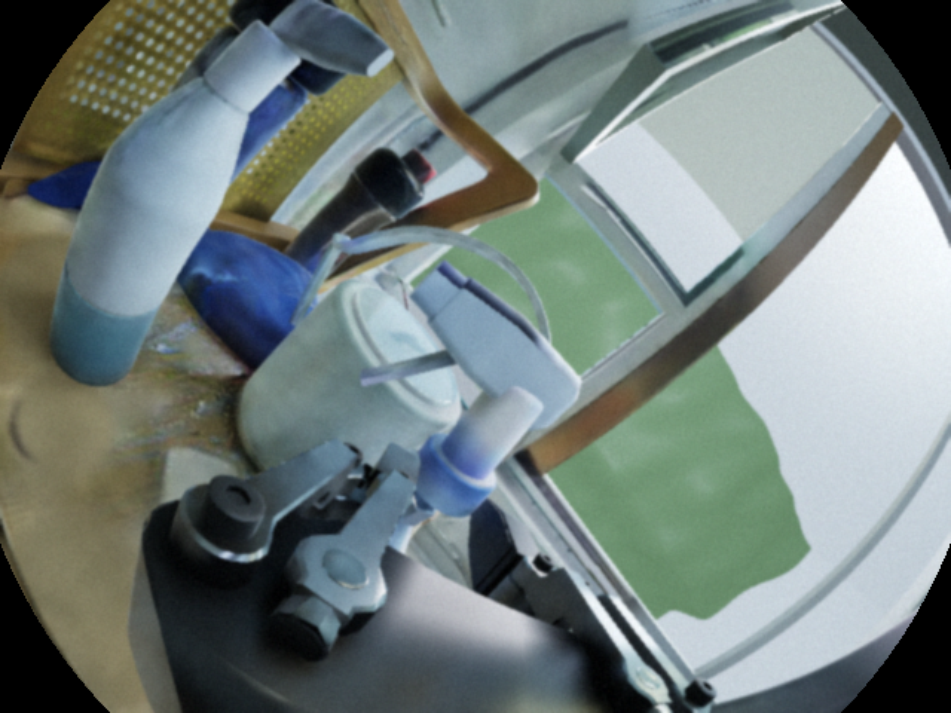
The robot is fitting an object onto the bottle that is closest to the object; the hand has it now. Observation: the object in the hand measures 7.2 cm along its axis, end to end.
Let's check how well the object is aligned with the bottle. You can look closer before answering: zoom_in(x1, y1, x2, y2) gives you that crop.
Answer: zoom_in(340, 270, 670, 600)
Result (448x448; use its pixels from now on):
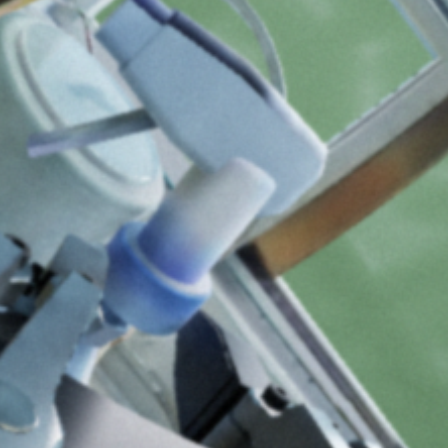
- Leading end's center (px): (137, 294)
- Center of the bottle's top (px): (107, 295)
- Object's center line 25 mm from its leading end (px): (187, 234)
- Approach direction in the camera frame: [-0.78, 0.59, 0.19]
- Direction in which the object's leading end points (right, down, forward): [-0.59, 0.79, 0.16]
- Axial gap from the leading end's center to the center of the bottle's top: 12 mm
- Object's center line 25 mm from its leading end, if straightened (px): (204, 251)
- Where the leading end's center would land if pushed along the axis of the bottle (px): (107, 312)

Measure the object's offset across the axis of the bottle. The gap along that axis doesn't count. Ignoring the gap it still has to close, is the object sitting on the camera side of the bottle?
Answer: Yes

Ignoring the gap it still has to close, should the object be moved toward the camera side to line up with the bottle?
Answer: No

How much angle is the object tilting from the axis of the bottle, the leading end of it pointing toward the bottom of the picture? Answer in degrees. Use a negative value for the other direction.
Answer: 16

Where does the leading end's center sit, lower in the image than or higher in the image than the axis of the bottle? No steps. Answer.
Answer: Lower

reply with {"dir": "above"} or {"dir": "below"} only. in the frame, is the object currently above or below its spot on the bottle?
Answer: {"dir": "below"}

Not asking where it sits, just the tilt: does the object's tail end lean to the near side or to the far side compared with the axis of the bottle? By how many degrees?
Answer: Near side, 2 deg

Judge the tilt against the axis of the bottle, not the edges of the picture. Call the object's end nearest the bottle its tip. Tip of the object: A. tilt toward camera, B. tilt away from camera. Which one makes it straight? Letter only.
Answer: A
